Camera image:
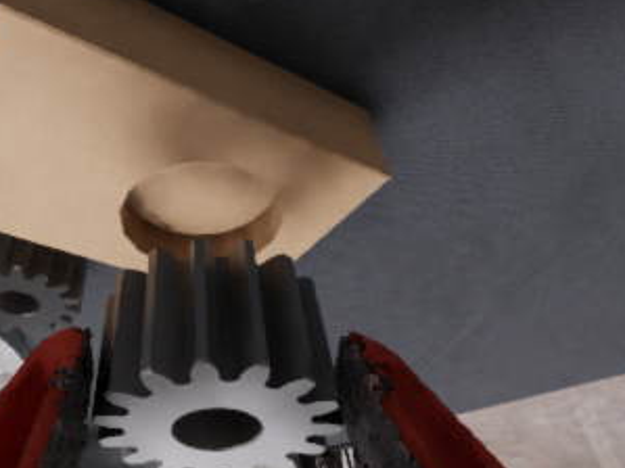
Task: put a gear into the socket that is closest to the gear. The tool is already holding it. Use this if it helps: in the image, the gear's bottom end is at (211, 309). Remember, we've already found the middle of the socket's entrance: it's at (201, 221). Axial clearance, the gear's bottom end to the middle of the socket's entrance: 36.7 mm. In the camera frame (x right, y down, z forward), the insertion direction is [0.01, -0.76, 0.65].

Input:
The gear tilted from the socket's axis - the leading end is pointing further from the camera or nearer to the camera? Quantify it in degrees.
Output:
further, 6°
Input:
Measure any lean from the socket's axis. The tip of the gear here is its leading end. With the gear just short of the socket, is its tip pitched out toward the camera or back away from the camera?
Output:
Back away from the camera
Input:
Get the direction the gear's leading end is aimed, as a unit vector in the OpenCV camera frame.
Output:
[0.01, -0.68, 0.73]
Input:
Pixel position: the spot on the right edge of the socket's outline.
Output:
(283, 218)
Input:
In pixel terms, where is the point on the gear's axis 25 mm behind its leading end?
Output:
(216, 427)
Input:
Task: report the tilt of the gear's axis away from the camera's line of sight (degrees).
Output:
52°
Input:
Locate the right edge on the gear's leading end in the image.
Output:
(317, 307)
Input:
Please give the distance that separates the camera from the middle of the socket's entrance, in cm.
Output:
14.5 cm
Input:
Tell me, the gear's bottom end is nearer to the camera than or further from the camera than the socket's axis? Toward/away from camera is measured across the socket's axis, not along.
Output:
nearer
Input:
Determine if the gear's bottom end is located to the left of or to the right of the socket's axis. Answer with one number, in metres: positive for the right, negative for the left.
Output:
0.0019
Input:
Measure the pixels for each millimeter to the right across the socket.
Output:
3.7
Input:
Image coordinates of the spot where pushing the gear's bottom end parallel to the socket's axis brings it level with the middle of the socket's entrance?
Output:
(207, 182)
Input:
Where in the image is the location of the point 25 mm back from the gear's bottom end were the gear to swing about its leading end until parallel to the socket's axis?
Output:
(216, 434)
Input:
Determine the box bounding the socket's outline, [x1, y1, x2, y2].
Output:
[120, 162, 282, 268]
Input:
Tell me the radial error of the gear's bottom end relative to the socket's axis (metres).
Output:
0.0150 m
